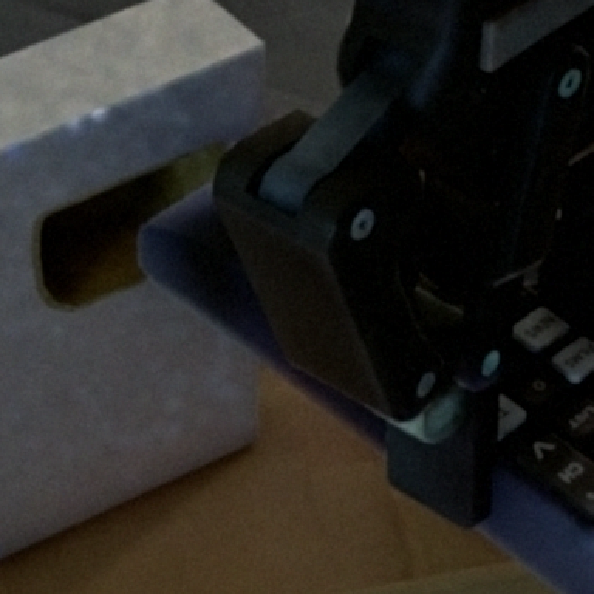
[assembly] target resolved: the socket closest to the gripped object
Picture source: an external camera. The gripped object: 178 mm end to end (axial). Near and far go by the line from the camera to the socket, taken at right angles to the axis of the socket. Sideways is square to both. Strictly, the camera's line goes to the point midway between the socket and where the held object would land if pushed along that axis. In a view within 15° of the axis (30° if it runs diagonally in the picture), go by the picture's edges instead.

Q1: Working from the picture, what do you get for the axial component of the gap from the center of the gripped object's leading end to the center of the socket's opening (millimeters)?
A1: 4.5
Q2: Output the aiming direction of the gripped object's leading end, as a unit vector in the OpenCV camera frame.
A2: [-0.68, -0.57, 0.47]
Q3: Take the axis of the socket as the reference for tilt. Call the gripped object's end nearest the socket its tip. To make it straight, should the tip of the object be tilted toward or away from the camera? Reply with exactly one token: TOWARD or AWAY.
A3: AWAY
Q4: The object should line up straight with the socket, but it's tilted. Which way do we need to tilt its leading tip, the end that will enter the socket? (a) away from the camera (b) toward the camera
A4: a
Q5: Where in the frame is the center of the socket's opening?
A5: [130, 232]
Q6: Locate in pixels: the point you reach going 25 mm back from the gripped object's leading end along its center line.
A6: [288, 263]
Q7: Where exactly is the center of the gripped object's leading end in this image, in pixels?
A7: [203, 199]
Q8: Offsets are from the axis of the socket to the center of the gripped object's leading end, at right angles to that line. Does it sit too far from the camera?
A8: Yes.
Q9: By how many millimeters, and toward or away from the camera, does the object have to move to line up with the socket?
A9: 4.8 mm toward the camera.
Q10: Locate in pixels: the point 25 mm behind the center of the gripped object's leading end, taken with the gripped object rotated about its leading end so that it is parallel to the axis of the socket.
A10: [271, 261]
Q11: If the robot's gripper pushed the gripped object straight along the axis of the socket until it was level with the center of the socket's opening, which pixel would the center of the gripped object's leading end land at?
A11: [191, 188]
